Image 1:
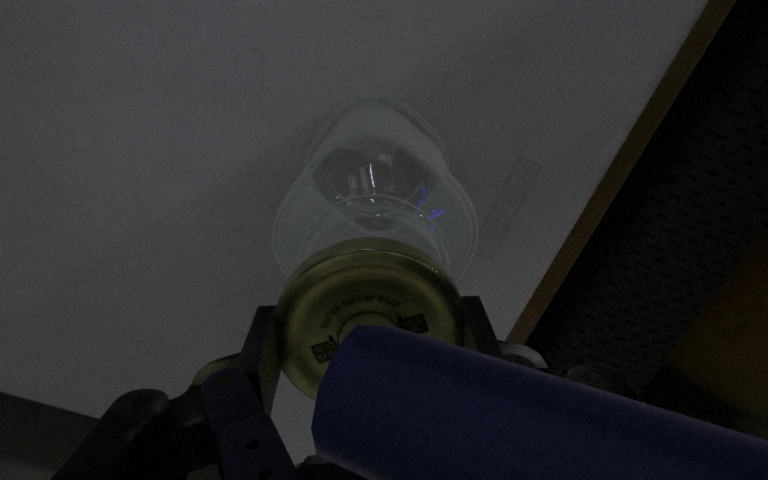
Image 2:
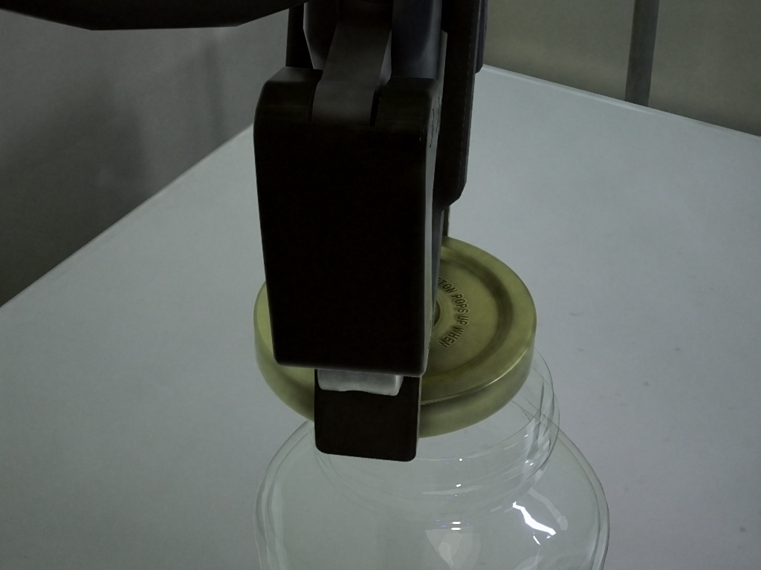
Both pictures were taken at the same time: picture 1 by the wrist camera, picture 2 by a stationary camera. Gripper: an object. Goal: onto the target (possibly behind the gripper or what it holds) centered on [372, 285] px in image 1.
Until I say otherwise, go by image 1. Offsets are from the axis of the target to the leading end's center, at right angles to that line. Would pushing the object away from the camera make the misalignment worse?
Yes
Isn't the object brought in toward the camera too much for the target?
No
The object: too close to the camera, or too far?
Too far
